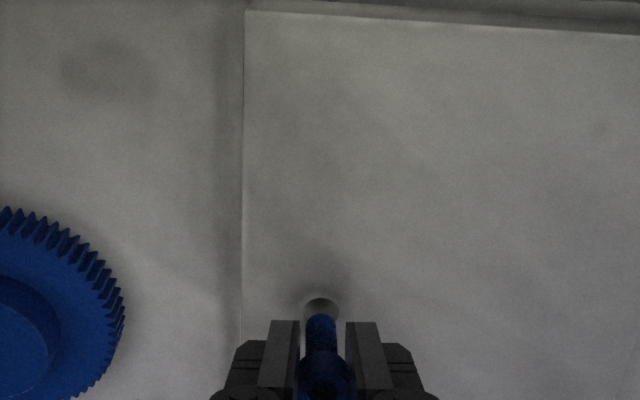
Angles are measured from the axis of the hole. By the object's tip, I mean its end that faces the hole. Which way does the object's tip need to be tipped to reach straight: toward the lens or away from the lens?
Toward the lens, by 5°.
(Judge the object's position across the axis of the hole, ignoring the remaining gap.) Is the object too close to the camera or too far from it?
Too far
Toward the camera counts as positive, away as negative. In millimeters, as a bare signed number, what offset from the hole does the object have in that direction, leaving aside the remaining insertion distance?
-3.2
